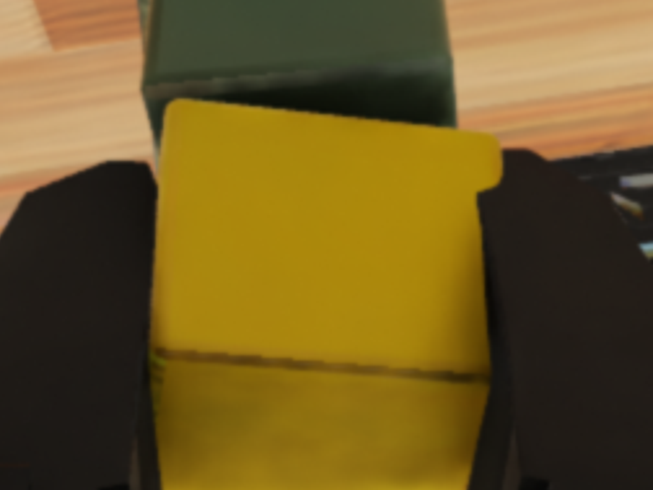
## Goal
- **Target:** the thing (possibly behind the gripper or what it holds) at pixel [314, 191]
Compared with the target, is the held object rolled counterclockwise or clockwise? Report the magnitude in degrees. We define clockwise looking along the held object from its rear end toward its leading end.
Clockwise, 17°
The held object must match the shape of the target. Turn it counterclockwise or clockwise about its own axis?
Counterclockwise
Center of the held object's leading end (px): [311, 213]
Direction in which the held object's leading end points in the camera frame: [-0.03, -0.78, 0.63]
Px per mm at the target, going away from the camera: 7.4
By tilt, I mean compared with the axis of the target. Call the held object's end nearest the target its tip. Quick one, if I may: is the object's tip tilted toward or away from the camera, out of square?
Toward
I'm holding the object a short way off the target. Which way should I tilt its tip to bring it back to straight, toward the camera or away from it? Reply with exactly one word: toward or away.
away
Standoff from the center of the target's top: 3 mm
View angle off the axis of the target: 44°
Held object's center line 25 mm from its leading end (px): [313, 446]
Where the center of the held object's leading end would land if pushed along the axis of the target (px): [311, 191]
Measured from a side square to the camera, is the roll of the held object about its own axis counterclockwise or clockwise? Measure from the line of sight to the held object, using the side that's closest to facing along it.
Clockwise
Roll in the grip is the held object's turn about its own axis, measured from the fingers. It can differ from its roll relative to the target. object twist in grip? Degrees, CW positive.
+8°
